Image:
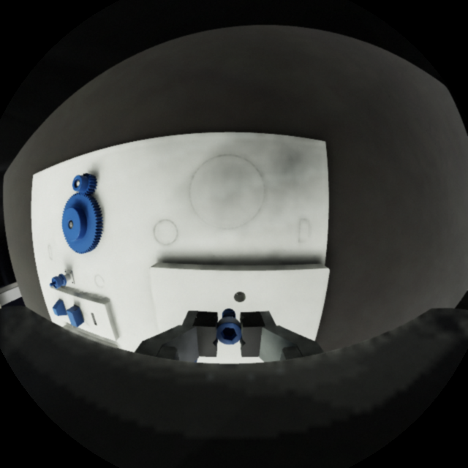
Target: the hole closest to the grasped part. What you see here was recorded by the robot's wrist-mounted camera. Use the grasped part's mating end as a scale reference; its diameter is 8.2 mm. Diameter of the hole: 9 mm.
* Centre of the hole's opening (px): (239, 297)
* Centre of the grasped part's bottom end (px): (228, 314)
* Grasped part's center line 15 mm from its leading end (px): (228, 323)
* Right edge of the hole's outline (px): (245, 296)
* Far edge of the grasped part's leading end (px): (228, 320)
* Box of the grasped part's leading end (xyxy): [222, 308, 235, 320]
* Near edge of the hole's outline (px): (239, 291)
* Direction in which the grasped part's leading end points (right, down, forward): [-0.02, 0.09, 1.00]
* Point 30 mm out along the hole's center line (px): (241, 317)
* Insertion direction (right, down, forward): [0.00, -0.11, 0.99]
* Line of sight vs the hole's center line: 26.7°
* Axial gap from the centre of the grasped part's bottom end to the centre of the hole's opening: 31.7 mm
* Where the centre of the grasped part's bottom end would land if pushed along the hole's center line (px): (229, 293)
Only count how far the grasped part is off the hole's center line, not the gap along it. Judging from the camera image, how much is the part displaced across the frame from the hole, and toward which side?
7.8 mm toward the left
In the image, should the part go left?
No
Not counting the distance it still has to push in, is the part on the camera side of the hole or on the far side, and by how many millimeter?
On the camera side, 3.6 mm.
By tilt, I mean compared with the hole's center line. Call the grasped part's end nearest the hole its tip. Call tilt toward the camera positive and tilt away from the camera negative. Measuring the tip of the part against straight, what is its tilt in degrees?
-11.7°
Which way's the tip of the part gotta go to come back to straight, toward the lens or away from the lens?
Toward
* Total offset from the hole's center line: 8.6 mm
